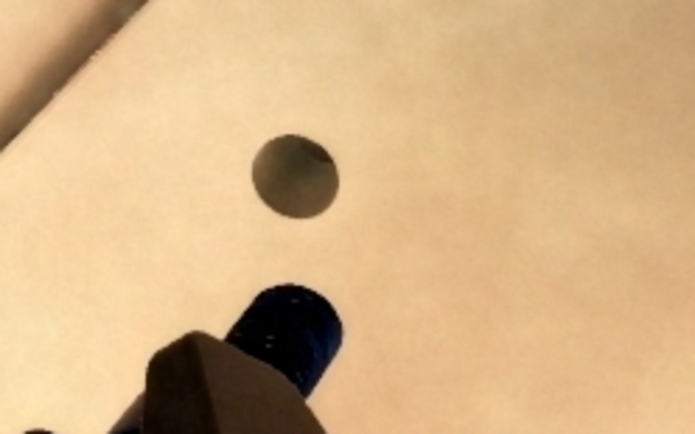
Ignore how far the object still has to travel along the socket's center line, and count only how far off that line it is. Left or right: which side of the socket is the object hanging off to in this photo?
right

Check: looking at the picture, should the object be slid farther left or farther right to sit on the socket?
Farther left

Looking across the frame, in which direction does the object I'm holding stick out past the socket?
To the right.

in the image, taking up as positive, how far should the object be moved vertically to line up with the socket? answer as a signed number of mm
-2.0 mm

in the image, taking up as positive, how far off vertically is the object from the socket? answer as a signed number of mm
+2.0 mm

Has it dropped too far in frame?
No
